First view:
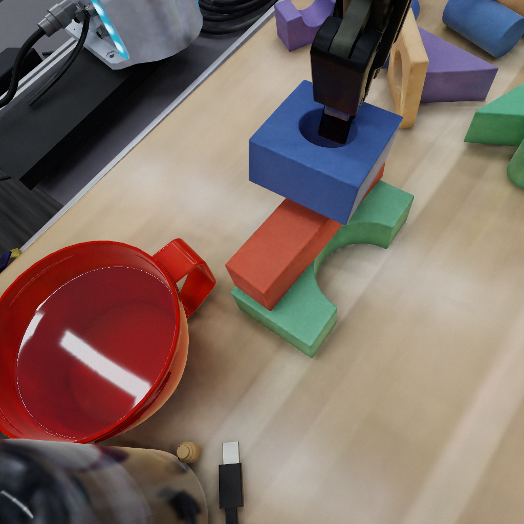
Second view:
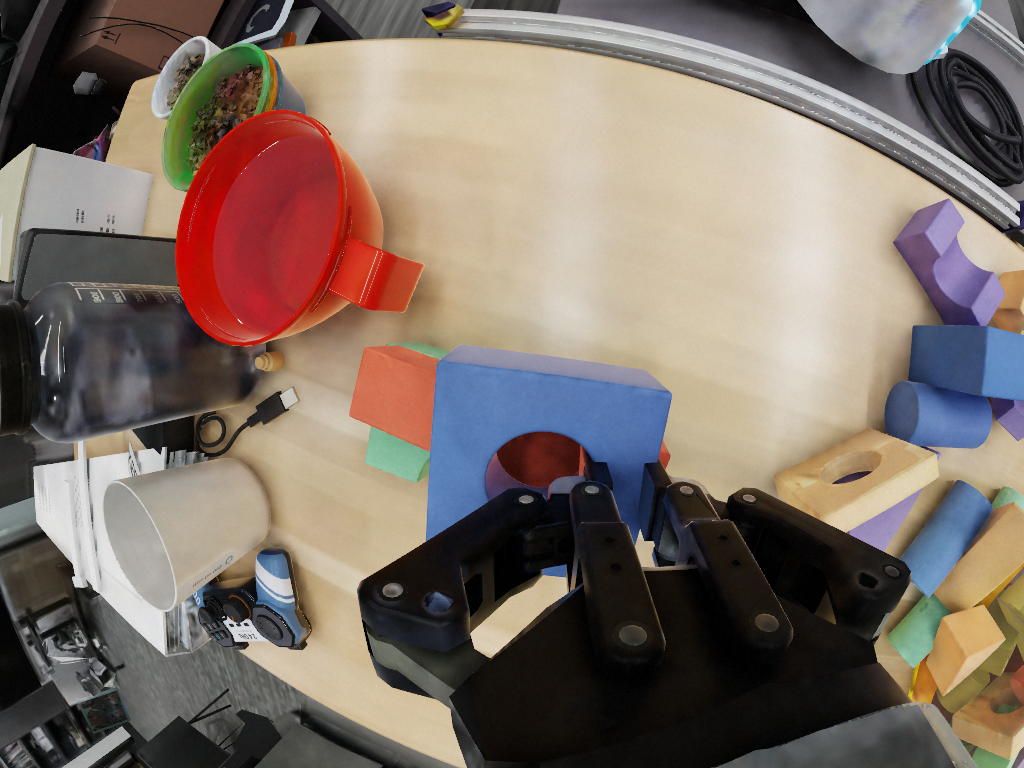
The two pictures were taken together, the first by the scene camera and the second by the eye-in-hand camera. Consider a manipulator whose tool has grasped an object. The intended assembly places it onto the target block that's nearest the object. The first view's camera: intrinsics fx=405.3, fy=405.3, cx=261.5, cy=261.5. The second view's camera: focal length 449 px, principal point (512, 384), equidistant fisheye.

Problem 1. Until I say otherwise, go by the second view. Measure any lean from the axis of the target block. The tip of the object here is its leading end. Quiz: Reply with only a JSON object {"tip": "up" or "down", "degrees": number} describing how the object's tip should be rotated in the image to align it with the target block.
{"tip": "down", "degrees": 7}
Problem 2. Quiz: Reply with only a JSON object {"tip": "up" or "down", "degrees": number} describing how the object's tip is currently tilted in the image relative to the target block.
{"tip": "up", "degrees": 7}
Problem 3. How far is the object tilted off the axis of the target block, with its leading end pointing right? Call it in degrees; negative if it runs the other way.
-9
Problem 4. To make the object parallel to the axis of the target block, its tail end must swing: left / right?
Left
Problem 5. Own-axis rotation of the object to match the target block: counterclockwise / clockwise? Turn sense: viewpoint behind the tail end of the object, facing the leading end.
Clockwise
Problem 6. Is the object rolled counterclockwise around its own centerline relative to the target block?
Yes
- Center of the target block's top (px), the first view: (310, 202)
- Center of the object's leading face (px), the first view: (319, 168)
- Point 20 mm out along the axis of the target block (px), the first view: (309, 185)
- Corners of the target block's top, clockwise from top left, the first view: (348, 125), (390, 145), (265, 294), (224, 264)
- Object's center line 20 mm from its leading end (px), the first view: (324, 147)
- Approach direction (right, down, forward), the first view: [0.14, 0.44, 0.89]
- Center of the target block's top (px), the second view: (496, 437)
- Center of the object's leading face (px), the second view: (541, 445)
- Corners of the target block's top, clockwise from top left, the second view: (363, 346), (672, 455), (640, 530), (346, 418)
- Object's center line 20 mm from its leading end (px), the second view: (541, 465)
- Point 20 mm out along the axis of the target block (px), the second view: (483, 449)
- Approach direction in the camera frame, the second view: [0.21, -0.11, 0.97]
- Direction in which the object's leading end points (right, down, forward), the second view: [0.06, -0.24, 0.97]
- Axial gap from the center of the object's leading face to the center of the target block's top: 11.4 mm
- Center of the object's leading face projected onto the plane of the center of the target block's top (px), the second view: (545, 439)
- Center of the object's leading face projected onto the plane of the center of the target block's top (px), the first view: (319, 178)
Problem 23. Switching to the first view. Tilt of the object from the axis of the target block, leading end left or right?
Left
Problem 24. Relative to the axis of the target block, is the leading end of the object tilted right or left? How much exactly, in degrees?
Left, 10 deg
